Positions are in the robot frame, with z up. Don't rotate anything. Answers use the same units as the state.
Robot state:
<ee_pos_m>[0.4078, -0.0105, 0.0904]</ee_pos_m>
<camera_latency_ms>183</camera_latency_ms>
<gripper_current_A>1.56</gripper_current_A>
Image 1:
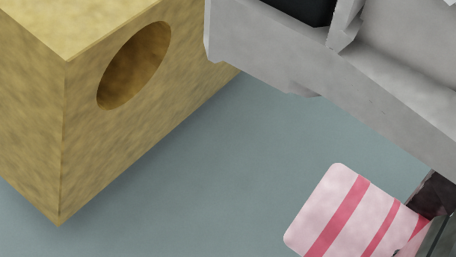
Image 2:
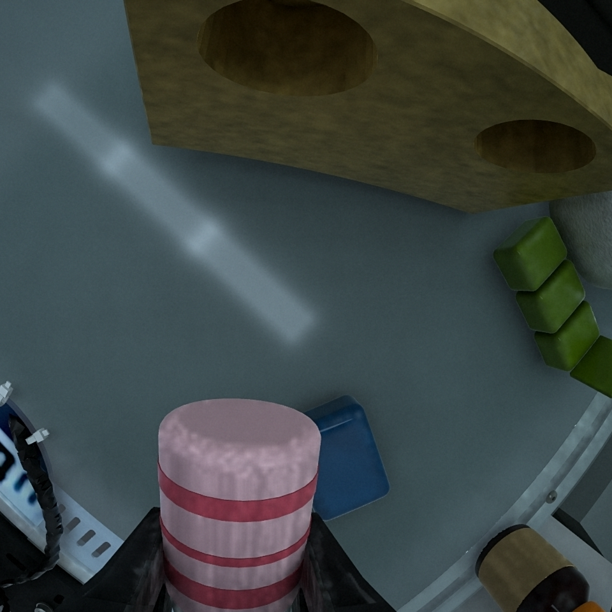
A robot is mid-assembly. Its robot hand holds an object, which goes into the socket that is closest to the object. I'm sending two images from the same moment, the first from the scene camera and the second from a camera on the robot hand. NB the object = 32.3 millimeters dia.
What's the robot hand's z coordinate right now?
0.0904

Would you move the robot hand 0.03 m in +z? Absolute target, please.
[0.4078, -0.0105, 0.1204]
